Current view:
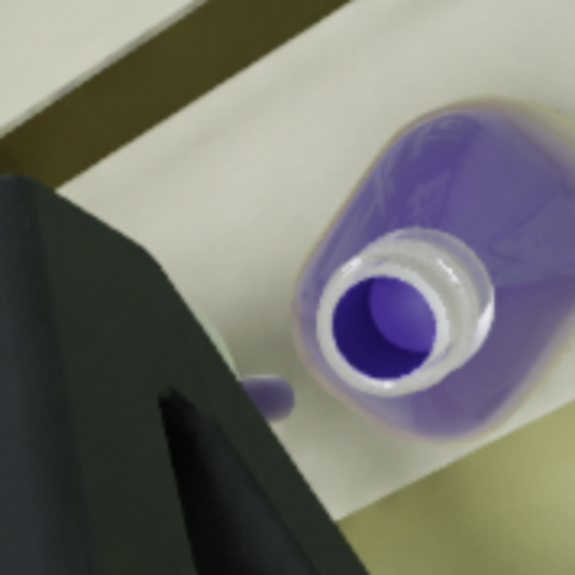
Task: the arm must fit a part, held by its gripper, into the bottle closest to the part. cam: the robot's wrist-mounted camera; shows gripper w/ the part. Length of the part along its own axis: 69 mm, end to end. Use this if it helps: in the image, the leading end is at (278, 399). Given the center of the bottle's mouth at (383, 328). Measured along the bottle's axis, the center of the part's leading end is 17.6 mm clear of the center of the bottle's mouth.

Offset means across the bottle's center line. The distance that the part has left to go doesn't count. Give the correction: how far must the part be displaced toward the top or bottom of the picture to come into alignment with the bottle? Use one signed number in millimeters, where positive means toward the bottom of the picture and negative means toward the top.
-3 mm
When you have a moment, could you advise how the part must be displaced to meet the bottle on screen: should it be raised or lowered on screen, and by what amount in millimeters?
Raised, 3 mm
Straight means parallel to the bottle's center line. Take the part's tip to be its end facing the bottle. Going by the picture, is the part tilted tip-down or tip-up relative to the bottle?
tip-down
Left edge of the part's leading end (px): (254, 397)
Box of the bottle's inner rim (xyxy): [332, 276, 435, 380]
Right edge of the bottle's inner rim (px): (435, 332)
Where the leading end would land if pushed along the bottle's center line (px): (338, 355)
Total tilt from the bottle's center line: 11.6 deg
